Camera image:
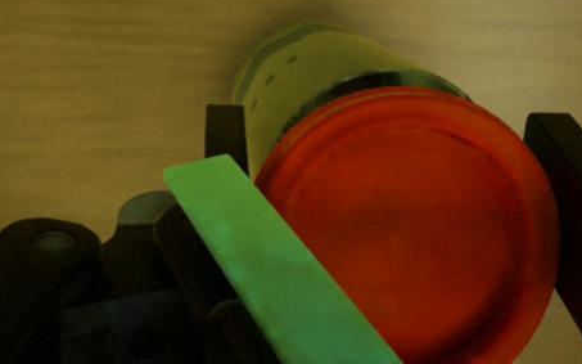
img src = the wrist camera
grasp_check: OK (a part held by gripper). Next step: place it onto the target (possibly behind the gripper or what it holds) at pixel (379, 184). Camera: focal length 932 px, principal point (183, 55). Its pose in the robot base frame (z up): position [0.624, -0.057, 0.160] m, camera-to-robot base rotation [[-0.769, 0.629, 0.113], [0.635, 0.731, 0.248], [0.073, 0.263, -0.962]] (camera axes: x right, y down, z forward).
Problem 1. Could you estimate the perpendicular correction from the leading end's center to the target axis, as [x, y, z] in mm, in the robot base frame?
[-3.2, 1.0, 0.0]
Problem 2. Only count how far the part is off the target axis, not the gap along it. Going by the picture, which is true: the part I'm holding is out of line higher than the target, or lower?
lower
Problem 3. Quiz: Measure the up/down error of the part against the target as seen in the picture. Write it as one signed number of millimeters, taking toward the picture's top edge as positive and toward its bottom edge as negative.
-1.3 mm
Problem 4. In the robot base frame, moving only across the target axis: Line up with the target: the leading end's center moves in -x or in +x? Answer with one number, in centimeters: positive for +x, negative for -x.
-0.32
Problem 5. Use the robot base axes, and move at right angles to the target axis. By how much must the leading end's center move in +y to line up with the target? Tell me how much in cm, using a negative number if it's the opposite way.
+0.10
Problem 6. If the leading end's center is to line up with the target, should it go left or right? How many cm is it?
Right, 0.31 cm
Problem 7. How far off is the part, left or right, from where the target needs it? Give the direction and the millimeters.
3.1 mm left
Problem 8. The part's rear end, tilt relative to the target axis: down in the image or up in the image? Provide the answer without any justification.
Up
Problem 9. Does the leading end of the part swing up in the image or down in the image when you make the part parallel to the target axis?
Up
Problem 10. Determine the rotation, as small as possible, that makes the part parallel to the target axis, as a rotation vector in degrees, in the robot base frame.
[-15, 7, 0]
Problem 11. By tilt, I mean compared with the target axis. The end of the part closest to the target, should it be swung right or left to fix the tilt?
It should be swung left.
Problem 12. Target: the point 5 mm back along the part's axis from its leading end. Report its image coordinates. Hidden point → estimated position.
(404, 249)
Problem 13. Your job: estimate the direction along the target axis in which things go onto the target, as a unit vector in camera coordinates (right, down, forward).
[-0.07, -0.26, 0.96]
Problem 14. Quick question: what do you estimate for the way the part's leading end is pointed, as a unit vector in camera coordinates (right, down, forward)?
[0.00, 0.01, 1.00]
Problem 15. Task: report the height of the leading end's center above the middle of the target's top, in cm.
2.15 cm
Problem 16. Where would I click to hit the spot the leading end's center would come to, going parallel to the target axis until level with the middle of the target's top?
(363, 191)
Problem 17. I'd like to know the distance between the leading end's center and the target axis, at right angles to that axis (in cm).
0.33 cm
